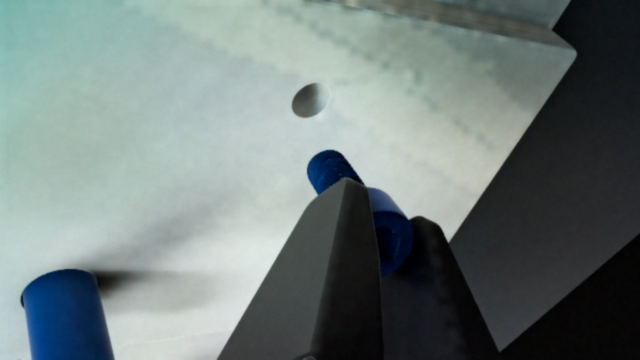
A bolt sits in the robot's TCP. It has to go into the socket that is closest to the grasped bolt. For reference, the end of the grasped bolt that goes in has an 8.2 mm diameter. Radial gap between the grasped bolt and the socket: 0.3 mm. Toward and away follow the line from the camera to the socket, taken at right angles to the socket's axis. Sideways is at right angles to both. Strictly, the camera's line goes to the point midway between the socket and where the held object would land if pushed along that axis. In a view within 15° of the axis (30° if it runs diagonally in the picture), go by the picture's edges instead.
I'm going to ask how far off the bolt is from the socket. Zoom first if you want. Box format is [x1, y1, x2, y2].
[200, 30, 370, 200]
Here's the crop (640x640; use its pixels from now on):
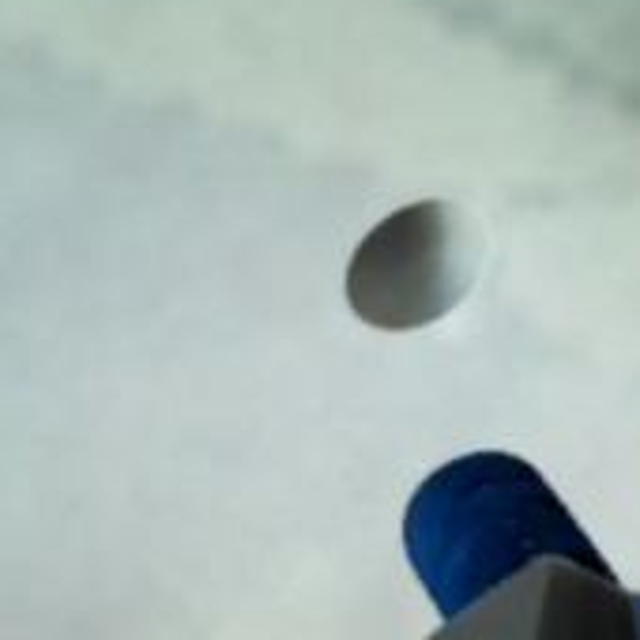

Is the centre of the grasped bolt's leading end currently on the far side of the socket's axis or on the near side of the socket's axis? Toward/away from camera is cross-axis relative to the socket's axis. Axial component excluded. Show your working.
Leading end at [474, 518], socket at [420, 267]
Gap along the axis ≈ 20.4 mm
Pushed straight in, it lands at [326, 286]
Its miss has a component of 36.4 px to the near side
Scale that way ≈ 12.58 px/mm
Offset = 36.4 / 12.58 = 2.9 mm
Final answer: near side

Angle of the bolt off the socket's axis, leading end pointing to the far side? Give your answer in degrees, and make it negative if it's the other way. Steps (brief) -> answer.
If it were straight, the bolt would be seen about 50° from end-on
It's seen about 30° from end-on
Its tail end leans 50 - 30 = 20° to the near side, so its leading end points to the far side
Final answer: +20
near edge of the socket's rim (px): [389, 218]
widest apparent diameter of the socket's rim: 156 px
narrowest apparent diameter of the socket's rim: 111 px
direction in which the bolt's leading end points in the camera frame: [-0.27, -0.44, 0.86]
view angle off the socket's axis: 44°
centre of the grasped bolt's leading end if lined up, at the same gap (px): [575, 492]
